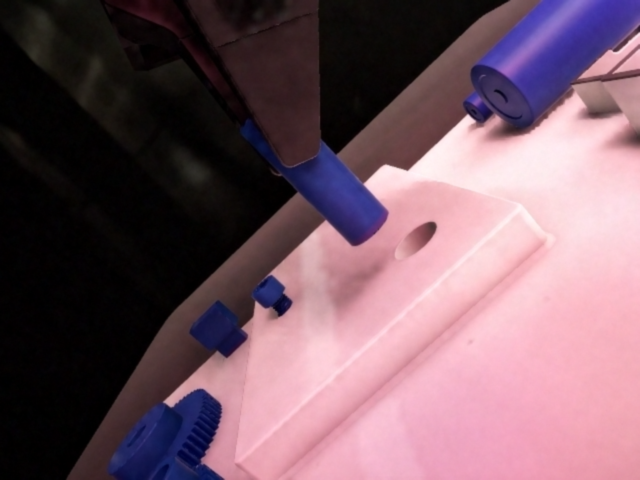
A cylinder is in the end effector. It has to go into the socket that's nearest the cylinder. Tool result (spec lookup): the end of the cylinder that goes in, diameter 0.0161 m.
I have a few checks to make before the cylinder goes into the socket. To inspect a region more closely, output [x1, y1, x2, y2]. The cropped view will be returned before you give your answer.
[250, 130, 480, 360]
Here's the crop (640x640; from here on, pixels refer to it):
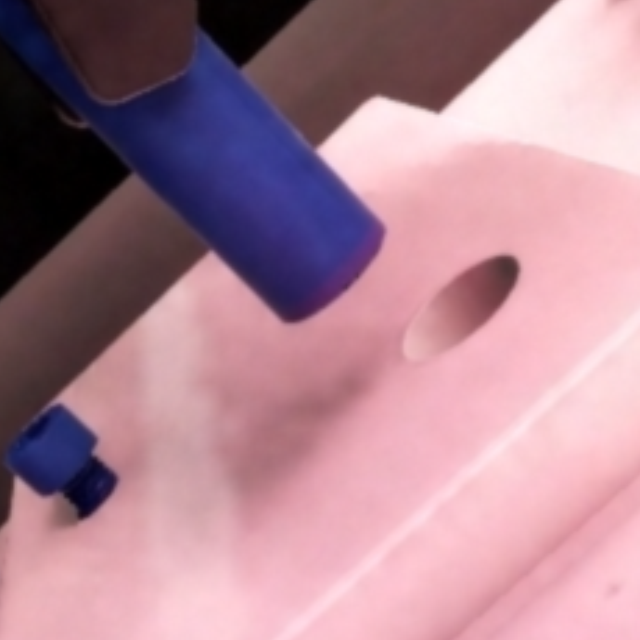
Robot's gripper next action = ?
Move the cylinder 0.008 m right and 0.003 m to the far side. Then slide it straight in.
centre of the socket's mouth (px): [459, 306]
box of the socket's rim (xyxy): [403, 255, 518, 358]
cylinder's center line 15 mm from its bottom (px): [245, 182]
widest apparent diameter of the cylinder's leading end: 141 px
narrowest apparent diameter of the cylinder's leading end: 37 px
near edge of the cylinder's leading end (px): [347, 291]
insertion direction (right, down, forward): [0.69, 0.69, 0.24]
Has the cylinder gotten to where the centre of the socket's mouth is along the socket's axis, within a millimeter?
no
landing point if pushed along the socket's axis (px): [414, 359]
